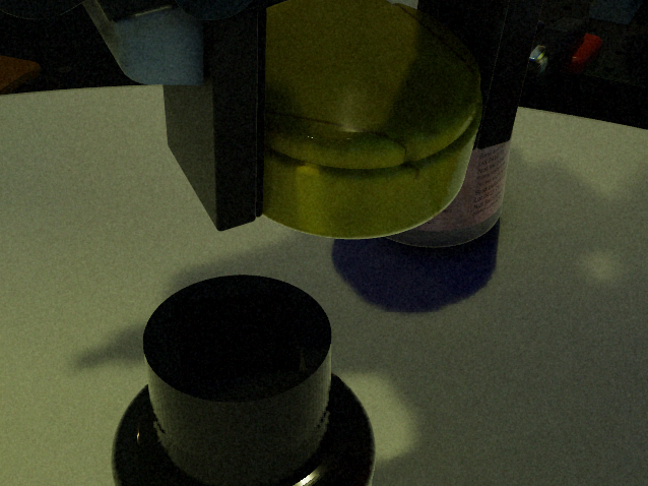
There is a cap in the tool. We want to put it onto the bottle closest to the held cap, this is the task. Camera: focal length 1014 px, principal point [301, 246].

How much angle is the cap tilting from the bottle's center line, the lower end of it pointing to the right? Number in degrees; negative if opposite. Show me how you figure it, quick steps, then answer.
Lower end at [342, 150]
10 mm back along its center line: [347, 100]
If it were straight, that would be at [343, 94]
The difference has a component of 3.2 px to the right
At about 6.53 px/mm, that's 3.2 / 6.53 = 0.5 mm
Its upper end leans asin(0.5 / 10) = 3° that way, so its lower end points to the left
Final answer: -3
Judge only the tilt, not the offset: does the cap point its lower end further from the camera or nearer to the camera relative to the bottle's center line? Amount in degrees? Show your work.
If it were straight, the cap would be seen about 58° from end-on
It's seen about 50° from end-on
Its upper end leans 58 - 50 = 8° nearer to the camera, so its lower end points further from the camera
Final answer: 8° further
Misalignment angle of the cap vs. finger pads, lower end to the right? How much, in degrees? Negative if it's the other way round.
-1
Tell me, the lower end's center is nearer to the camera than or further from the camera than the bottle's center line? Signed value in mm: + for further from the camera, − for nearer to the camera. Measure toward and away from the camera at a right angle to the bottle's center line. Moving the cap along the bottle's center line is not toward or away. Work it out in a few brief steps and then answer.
Lower end at [342, 150], bottle at [236, 333]
Gap along the axis ≈ 32.2 mm
Pushed straight on, it lands at [338, 304]
Its miss has a component of 28.0 px further from the camera
Scale that way ≈ 3.77 px/mm
Offset = 28.0 / 3.77 = 7.4 mm
Final answer: 7.4
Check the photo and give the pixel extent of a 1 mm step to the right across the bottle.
5.8
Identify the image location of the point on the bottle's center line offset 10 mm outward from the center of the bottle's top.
[234, 289]
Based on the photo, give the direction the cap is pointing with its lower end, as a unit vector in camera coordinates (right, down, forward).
[-0.05, 0.70, 0.72]
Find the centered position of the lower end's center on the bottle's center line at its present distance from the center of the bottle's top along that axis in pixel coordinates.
[228, 177]
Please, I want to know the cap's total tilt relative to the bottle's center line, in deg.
9
